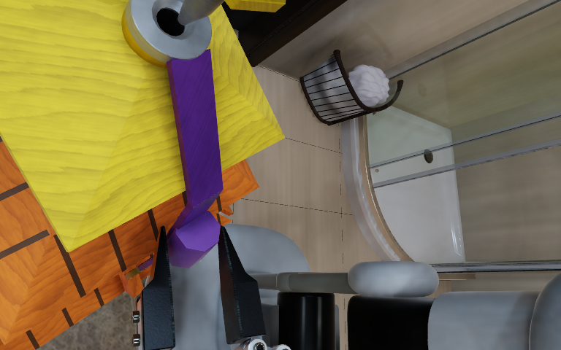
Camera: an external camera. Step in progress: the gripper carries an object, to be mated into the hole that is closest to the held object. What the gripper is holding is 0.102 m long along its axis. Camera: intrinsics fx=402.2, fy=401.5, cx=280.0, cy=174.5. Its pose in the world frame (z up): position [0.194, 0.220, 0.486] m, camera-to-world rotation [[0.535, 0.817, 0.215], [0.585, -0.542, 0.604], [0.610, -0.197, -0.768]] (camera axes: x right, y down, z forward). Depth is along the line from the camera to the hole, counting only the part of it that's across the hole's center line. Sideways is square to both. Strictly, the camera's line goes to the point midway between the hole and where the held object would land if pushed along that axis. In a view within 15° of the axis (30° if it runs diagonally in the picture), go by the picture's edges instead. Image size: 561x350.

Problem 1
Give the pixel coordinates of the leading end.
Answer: (182, 20)
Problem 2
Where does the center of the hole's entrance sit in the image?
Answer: (174, 18)
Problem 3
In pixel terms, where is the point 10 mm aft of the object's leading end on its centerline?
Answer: (196, 5)
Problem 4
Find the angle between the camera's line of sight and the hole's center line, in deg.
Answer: 40
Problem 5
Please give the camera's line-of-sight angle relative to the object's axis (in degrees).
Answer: 44
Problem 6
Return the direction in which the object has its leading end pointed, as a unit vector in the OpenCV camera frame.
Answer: [-0.65, 0.23, 0.72]
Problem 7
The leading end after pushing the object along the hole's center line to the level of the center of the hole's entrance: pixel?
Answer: (177, 25)
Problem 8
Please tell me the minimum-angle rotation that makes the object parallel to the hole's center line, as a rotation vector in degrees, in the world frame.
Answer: [4, 0, 0]
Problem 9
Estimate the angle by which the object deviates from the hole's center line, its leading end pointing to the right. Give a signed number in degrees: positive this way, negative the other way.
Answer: -1
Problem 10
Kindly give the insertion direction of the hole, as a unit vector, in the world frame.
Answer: [0.00, 0.00, -1.00]
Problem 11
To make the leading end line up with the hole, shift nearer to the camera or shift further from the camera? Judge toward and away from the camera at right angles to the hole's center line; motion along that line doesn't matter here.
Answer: further
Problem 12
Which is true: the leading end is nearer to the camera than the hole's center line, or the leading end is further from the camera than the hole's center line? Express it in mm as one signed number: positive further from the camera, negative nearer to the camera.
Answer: -1.4
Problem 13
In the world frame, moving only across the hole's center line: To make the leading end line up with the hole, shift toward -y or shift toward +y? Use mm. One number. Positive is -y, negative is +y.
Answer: -0.5
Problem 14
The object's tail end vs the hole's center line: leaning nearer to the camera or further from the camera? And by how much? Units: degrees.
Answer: 4° further
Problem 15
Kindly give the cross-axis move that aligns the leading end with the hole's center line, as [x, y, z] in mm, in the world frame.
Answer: [-2.9, 0.5, 0.0]
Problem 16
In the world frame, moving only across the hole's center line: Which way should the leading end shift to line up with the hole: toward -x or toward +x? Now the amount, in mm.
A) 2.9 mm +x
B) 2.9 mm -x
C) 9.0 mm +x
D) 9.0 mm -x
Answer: B
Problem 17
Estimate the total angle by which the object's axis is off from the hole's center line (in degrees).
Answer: 4
